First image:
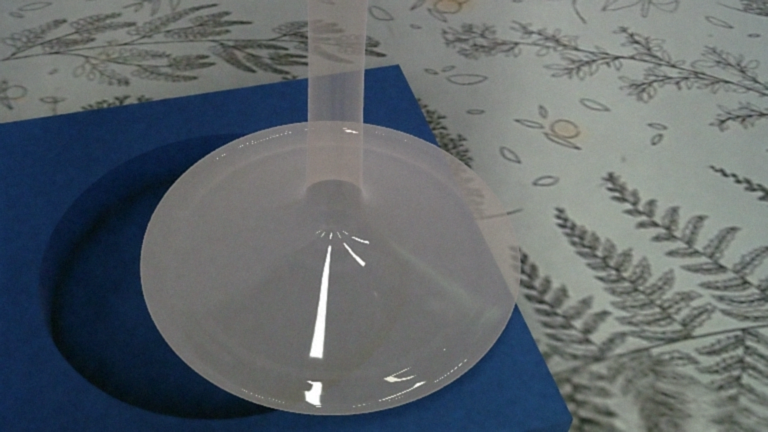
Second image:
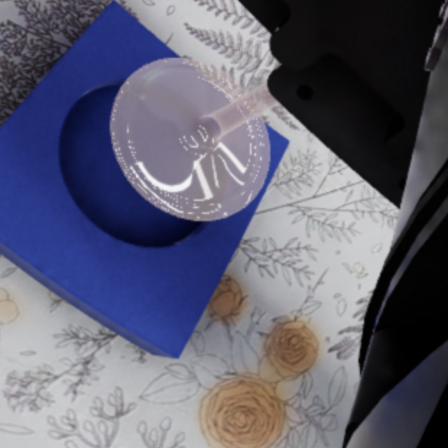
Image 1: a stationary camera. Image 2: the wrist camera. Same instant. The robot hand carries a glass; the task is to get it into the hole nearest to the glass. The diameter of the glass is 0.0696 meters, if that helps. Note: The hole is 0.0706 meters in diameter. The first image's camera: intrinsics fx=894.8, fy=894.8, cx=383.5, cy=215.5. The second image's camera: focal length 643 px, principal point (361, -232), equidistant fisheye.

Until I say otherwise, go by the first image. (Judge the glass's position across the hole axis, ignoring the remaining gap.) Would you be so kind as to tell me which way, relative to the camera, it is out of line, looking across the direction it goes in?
Toward the camera

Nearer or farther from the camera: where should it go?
farther

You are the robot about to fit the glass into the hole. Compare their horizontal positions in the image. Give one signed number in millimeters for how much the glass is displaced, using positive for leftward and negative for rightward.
-19.6 mm
